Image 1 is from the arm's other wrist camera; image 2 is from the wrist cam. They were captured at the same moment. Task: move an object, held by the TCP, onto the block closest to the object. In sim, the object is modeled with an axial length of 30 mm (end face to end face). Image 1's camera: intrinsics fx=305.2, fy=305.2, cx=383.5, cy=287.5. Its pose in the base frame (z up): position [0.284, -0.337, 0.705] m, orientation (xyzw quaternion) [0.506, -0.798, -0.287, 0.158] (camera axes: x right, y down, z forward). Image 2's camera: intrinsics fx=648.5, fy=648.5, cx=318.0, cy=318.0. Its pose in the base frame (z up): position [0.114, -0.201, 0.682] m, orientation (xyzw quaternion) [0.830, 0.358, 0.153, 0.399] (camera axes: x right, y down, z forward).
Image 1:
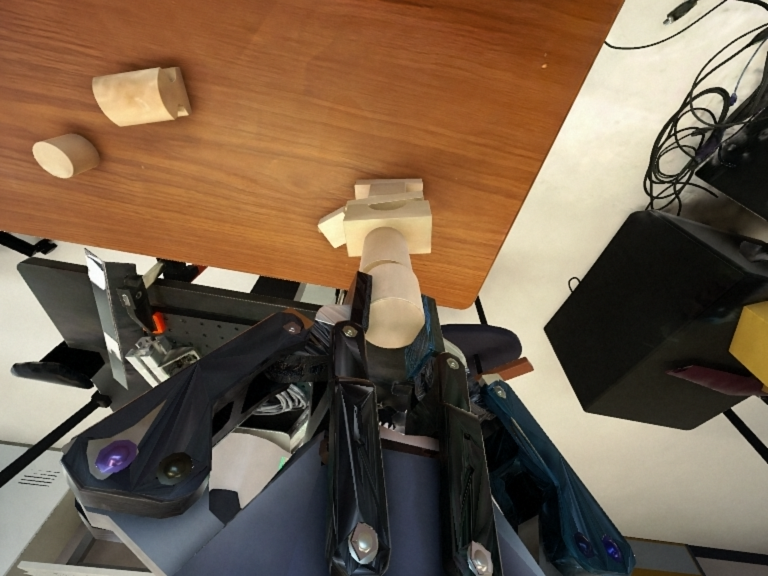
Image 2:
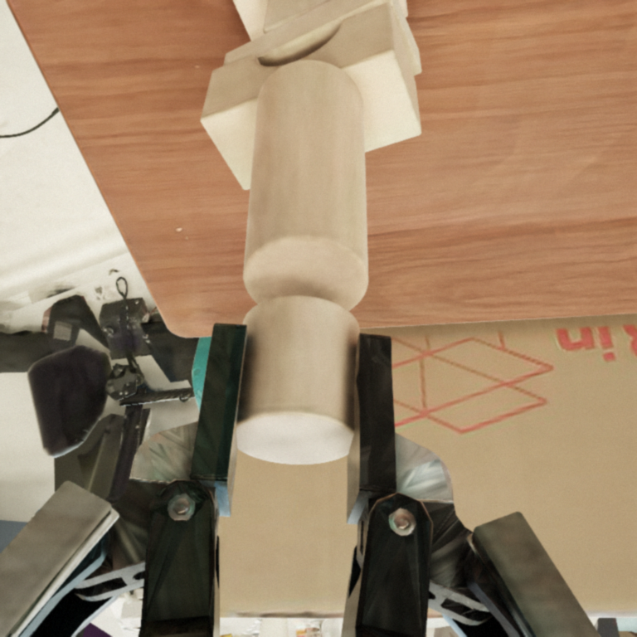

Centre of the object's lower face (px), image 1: (390, 287)
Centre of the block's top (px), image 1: (385, 284)
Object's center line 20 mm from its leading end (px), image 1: (391, 311)
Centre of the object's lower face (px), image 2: (301, 328)
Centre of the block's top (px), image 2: (305, 282)
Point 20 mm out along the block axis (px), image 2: (301, 346)
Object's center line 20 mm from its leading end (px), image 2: (296, 400)
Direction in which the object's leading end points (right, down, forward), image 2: [0.04, -0.83, 0.56]
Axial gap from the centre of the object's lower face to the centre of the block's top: 10 mm
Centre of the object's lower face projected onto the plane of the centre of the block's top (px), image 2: (303, 298)
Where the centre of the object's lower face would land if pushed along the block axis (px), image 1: (390, 275)

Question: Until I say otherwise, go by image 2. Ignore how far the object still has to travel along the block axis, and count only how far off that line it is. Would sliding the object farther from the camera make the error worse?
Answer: Yes

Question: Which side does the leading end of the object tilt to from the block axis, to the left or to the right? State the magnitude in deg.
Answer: 0°

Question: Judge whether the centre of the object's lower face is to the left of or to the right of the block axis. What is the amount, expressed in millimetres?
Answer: 0 mm

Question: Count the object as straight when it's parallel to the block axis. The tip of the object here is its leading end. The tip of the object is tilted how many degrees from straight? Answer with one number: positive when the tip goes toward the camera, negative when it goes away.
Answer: +5°

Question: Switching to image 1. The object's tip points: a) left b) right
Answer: a

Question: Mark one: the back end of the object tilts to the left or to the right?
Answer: right
